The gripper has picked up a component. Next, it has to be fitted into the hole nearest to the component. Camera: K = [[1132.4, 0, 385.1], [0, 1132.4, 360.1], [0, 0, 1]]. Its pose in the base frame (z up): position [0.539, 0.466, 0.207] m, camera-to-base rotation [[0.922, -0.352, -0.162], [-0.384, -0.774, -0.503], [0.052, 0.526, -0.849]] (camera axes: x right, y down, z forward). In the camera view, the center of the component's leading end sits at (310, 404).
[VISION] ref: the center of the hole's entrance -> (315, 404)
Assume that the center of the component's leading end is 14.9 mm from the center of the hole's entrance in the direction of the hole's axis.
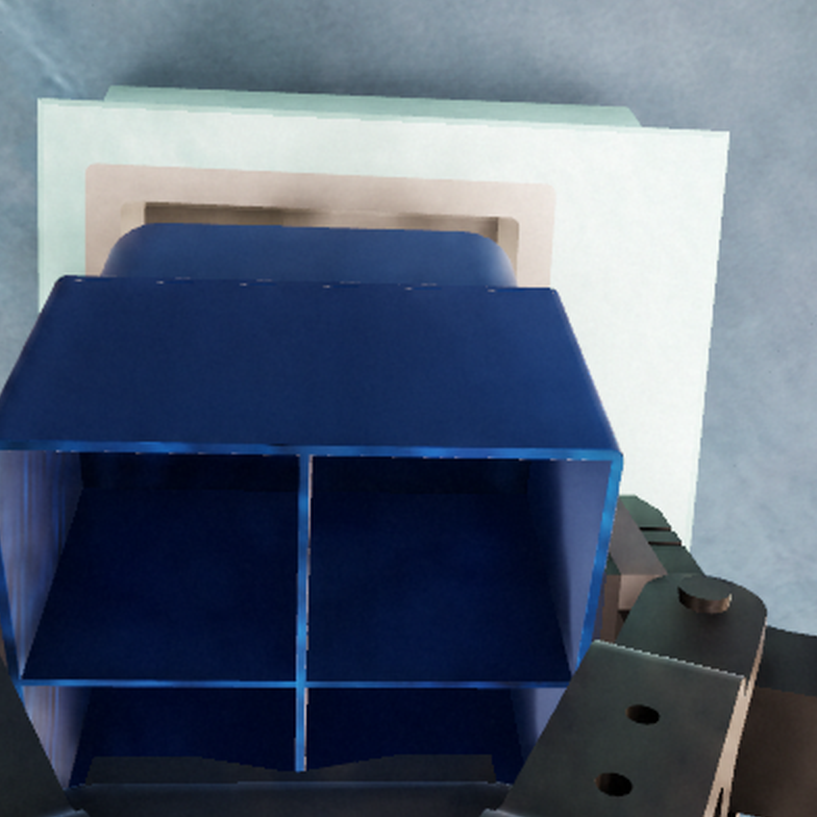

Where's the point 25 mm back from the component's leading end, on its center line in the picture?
(306, 499)

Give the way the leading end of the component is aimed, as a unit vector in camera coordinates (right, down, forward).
[-0.04, -0.49, 0.87]

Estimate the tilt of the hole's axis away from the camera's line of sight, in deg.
12

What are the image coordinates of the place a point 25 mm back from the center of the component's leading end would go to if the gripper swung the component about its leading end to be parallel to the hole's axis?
(306, 442)

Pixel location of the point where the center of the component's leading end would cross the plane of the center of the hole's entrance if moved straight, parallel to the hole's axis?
(311, 385)

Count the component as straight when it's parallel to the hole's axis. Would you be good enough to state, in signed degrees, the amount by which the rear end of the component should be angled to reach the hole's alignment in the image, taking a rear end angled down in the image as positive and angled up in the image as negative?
-20°

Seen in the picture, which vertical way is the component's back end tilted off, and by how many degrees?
Down, 20°

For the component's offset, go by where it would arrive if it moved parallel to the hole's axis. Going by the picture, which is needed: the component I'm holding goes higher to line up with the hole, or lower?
lower

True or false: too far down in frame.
False

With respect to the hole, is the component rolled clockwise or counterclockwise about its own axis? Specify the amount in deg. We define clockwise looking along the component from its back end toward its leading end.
1° counterclockwise

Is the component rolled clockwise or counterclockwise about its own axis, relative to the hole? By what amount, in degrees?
1° counterclockwise

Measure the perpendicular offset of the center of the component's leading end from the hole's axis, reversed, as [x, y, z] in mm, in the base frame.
[-0.7, -3.0, 1.2]

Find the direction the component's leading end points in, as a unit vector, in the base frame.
[-0.01, -0.04, -1.00]

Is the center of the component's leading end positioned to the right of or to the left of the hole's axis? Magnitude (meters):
0.0006 m left

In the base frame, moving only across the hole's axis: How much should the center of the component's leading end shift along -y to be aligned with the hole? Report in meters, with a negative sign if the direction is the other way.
0.0030
